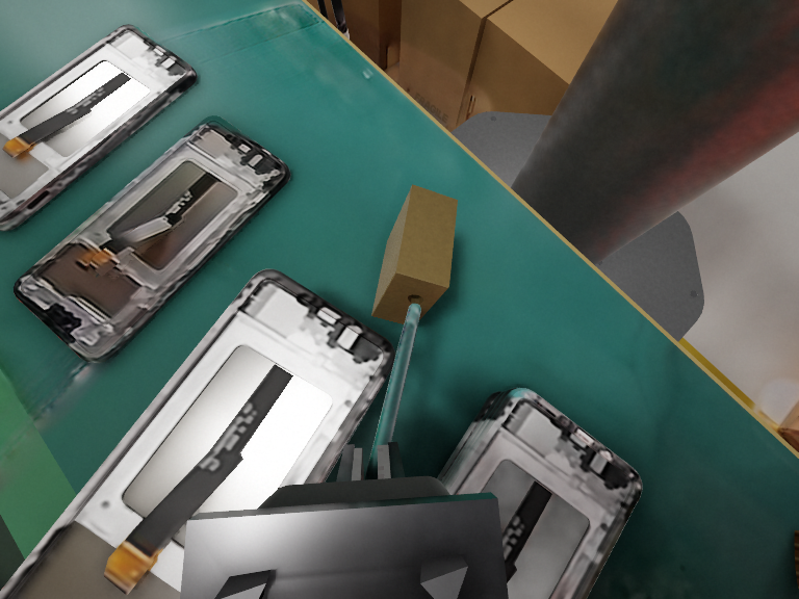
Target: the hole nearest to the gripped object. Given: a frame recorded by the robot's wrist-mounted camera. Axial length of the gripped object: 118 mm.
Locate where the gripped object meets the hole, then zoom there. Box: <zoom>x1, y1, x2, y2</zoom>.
<zoom>350, 240, 490, 380</zoom>
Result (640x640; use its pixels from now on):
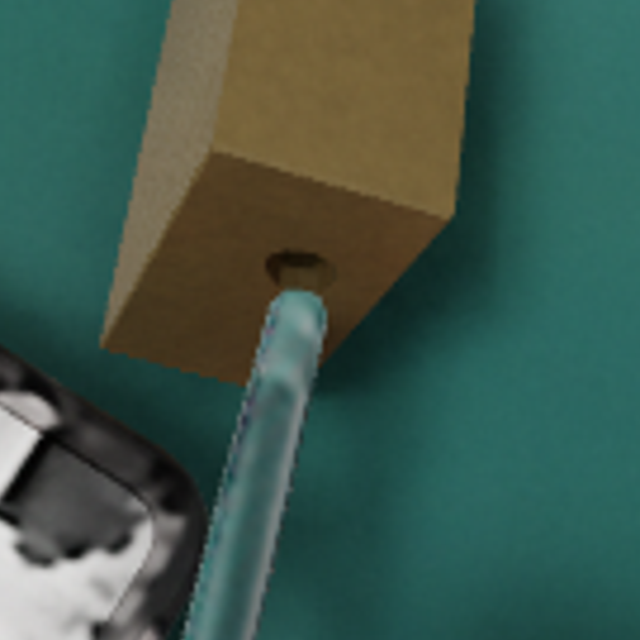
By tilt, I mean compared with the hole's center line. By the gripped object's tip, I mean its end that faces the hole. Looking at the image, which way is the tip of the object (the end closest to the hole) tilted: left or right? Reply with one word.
right
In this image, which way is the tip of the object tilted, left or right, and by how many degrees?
Right, 4.9 degrees
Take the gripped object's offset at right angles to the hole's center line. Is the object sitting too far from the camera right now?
No
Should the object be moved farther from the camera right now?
Yes
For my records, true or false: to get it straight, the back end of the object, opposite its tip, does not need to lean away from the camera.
True
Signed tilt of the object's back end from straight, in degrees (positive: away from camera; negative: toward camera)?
+5.5°
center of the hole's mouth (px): (302, 272)
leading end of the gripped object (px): (303, 301)
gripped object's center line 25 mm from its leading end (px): (241, 558)
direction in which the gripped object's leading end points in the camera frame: [0.24, -0.89, 0.38]
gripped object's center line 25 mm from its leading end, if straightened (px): (266, 555)
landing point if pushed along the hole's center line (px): (314, 225)
